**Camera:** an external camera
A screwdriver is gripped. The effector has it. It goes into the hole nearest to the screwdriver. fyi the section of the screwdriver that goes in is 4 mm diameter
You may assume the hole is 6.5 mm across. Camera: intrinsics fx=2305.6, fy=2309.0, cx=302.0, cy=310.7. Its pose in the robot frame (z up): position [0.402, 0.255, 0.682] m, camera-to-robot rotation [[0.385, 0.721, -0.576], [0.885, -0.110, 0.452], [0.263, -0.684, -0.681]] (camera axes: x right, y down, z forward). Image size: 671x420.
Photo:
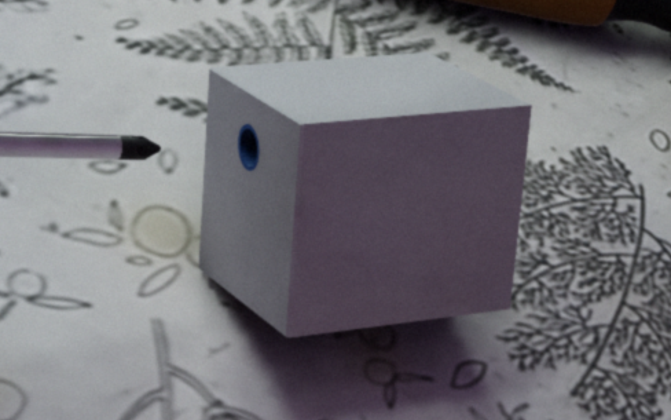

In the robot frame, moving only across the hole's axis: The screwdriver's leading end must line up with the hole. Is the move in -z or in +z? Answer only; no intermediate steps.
-z
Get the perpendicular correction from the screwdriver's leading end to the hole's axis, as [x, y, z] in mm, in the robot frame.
[-2.6, 0.0, -4.2]
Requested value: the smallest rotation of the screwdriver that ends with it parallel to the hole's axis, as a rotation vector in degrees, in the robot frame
[7, 0, 1]
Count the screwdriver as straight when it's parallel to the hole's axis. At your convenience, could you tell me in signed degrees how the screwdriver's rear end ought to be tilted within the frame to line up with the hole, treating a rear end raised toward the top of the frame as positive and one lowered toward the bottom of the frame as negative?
-5.6°
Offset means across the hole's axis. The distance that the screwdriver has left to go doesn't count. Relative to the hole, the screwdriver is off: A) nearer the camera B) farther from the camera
A
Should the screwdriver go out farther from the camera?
Yes
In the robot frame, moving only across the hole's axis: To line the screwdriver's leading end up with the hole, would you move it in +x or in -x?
-x
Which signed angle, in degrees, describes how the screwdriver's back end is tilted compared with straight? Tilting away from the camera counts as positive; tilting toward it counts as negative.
-4.6°
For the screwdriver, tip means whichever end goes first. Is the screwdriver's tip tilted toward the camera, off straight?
No.
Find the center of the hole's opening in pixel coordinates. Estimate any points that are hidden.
[248, 147]
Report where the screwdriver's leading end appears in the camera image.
[159, 148]
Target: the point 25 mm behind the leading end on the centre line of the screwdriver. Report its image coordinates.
[18, 144]
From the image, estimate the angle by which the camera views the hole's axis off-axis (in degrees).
64.0°
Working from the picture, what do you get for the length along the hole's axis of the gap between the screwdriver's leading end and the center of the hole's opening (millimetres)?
18.5 mm
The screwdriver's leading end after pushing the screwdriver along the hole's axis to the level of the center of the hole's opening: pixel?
[260, 139]
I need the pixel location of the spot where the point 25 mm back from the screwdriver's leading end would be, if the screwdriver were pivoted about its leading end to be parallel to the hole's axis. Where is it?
[14, 160]
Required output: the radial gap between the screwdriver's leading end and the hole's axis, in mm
4.9 mm
